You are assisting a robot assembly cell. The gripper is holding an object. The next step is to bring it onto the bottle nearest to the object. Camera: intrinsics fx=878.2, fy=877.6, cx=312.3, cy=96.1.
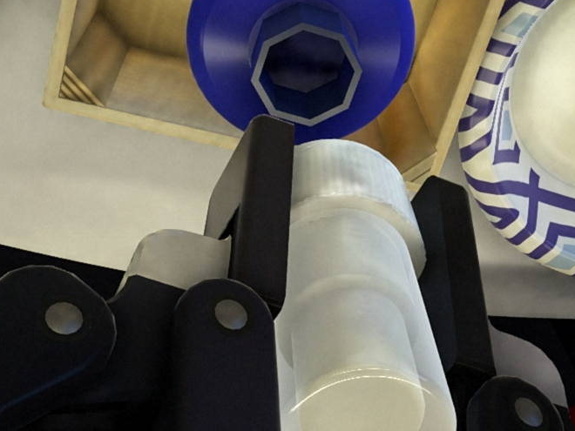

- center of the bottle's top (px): [306, 75]
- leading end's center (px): [328, 211]
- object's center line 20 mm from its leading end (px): [339, 282]
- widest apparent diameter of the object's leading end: 164 px
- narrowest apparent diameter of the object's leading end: 140 px
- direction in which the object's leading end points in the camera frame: [-0.07, -0.40, 0.91]
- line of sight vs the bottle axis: 22 deg
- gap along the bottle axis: 33.4 mm
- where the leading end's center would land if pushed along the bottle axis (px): [316, 128]
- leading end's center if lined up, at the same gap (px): [316, 150]
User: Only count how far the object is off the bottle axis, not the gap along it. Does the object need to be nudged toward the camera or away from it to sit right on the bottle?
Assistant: Toward it
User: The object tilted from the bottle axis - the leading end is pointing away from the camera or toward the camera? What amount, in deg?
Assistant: 1 deg toward
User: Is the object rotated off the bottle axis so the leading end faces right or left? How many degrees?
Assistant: 1 deg left
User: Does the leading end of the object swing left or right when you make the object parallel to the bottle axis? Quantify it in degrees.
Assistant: 1 deg right
